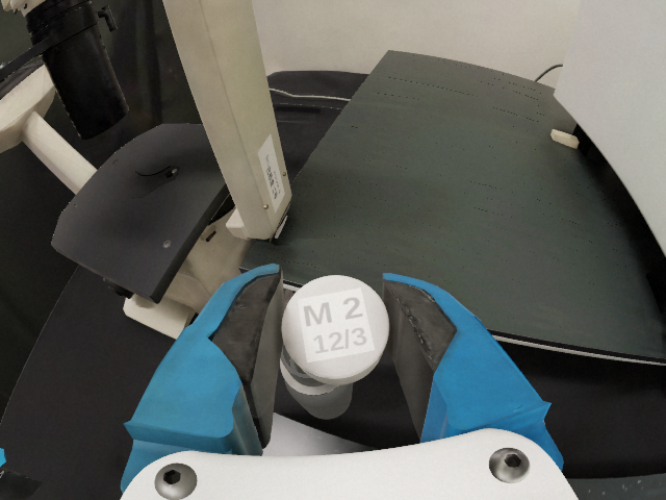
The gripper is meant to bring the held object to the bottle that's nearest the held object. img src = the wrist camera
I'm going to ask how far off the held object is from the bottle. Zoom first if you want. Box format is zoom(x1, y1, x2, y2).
zoom(210, 240, 440, 470)
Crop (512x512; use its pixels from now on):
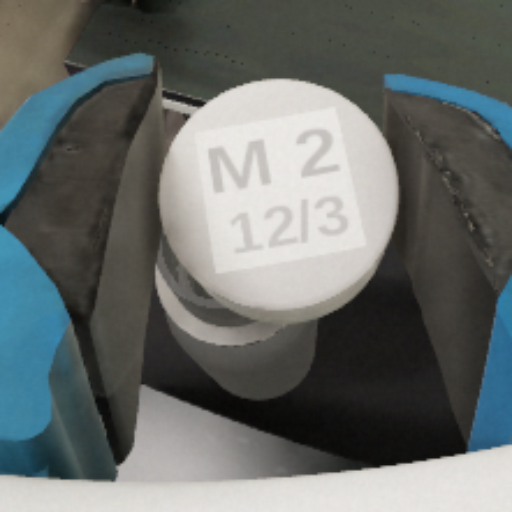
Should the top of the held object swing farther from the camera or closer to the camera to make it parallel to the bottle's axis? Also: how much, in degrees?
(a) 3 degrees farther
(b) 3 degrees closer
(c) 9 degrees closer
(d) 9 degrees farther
d
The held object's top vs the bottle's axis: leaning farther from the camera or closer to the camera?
Closer
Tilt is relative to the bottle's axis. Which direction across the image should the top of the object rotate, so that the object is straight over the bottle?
Right
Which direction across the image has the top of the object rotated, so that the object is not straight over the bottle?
Left
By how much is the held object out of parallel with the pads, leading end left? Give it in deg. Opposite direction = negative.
-1
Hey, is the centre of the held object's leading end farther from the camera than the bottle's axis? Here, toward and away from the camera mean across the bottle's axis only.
No
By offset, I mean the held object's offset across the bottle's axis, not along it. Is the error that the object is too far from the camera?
No
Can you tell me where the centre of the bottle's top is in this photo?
(221, 242)
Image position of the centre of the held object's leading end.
(283, 220)
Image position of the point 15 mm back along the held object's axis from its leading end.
(280, 204)
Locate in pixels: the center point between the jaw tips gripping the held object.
(276, 118)
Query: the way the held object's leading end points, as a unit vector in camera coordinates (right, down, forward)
[0.05, 0.46, 0.88]
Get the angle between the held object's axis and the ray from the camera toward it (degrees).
11
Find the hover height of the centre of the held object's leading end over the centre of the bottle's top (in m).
0.0363
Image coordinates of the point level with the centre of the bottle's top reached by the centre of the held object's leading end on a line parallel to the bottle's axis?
(287, 270)
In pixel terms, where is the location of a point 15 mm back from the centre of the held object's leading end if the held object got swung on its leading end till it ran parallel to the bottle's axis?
(281, 192)
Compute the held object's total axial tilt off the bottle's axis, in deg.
9
